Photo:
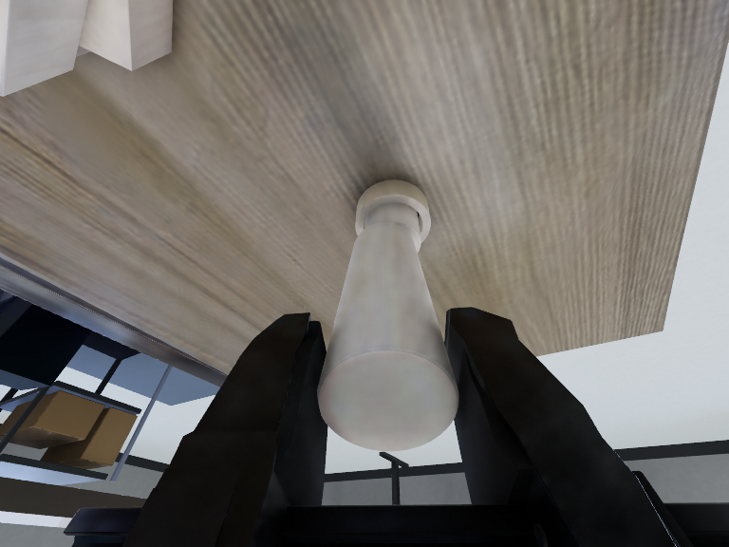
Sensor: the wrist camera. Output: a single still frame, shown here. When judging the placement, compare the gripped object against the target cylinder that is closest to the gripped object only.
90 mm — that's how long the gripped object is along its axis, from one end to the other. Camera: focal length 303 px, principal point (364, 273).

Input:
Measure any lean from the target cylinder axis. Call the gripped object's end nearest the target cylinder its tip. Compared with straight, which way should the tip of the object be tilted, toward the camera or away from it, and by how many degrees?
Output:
Toward the camera, 22°
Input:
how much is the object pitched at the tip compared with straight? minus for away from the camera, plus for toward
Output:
-22°
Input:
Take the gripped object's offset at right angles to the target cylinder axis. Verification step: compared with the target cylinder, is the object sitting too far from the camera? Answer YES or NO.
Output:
NO
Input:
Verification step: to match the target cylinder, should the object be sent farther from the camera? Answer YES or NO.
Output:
YES
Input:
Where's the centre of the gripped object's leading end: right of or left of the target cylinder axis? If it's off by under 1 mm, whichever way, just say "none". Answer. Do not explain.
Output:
left
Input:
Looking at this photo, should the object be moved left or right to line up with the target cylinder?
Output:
It should be moved right.
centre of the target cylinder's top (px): (392, 245)
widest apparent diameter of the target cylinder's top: 57 px
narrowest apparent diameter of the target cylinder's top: 43 px
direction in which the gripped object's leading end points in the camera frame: [0.05, -0.42, 0.91]
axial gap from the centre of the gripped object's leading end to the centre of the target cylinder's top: 9.7 mm
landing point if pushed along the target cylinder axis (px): (383, 239)
